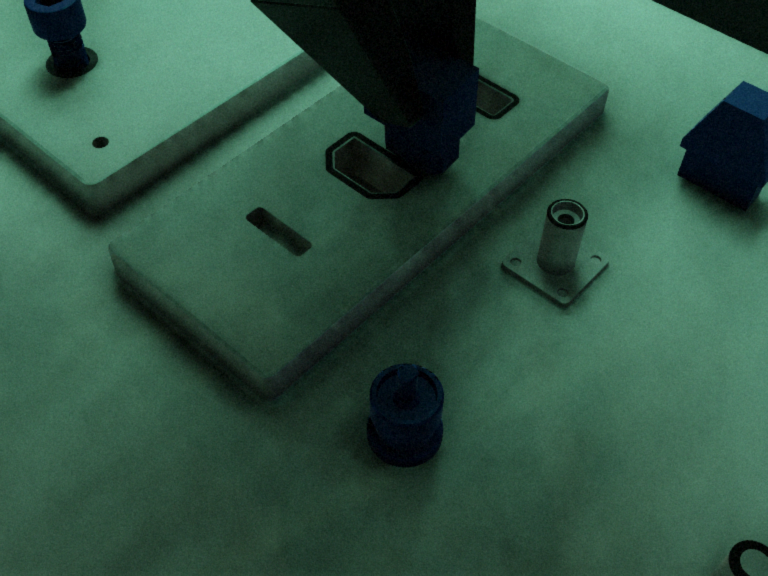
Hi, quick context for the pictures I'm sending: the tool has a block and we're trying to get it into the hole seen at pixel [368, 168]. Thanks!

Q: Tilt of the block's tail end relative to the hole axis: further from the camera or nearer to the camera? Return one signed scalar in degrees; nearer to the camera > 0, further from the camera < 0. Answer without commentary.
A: 5
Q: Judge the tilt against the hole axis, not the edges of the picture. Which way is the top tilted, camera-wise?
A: Toward the camera.
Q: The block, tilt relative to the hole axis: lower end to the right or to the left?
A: right
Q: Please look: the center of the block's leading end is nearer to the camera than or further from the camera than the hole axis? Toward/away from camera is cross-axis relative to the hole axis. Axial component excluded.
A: further
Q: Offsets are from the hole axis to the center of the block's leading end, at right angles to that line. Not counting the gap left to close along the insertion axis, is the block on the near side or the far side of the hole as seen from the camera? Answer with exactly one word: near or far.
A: far
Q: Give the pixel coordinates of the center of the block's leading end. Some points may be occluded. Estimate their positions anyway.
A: (418, 151)
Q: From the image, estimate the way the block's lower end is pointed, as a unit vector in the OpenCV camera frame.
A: [0.03, 0.55, 0.83]
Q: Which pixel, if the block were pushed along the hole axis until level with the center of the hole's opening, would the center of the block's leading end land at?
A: (418, 159)
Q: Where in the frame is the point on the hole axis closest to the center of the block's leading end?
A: (368, 159)
